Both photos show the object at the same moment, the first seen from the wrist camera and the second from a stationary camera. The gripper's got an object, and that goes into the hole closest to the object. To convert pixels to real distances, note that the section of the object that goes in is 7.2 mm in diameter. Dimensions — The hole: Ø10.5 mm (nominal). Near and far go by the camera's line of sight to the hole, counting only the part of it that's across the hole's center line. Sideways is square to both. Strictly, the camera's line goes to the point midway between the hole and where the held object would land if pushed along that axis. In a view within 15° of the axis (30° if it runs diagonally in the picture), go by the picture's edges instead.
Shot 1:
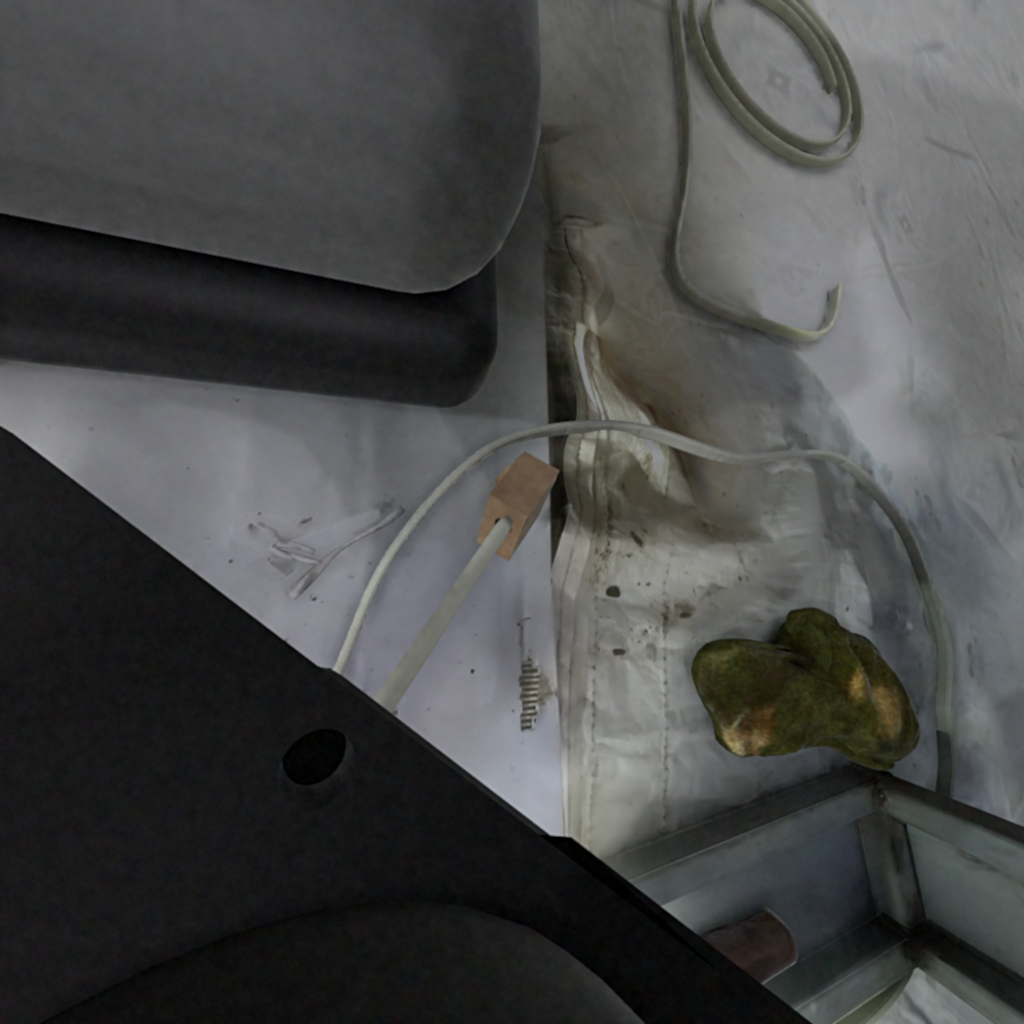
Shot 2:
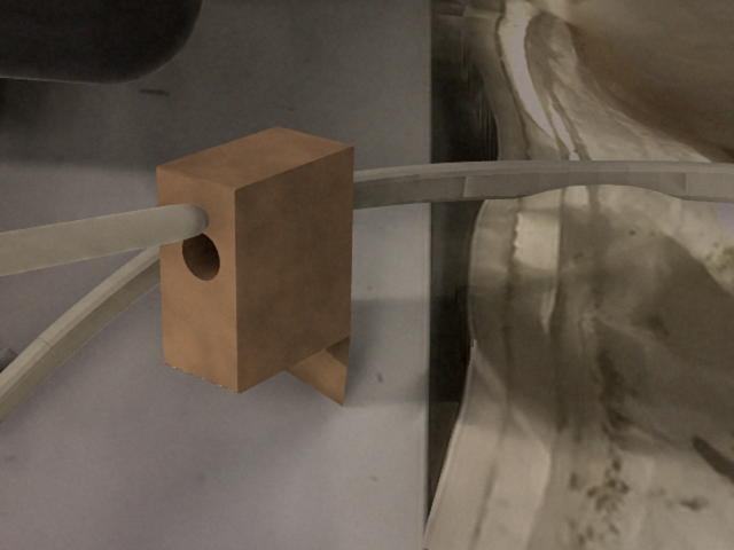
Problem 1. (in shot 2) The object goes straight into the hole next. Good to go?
Not yet. Tilt the object's rear end 7° down in the image and 8° farther from the camera, pivoting on its leading end. Shift the object 6.9 mm down in the image and 5.5 mm farther from the camera. Then guide it straight in.
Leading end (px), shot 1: (508, 518)
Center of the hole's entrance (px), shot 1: (503, 525)
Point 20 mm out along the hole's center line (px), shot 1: (483, 554)
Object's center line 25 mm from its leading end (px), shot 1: (486, 551)
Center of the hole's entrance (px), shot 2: (200, 256)
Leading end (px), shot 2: (202, 218)
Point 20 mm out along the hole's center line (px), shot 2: (128, 285)
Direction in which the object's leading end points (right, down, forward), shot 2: [0.55, -0.15, 0.82]
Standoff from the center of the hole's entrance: 0.7 mm
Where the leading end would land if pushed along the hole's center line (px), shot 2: (205, 217)
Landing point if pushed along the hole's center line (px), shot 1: (509, 517)

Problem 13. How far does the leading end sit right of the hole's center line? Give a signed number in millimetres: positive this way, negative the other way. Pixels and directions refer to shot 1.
0.0
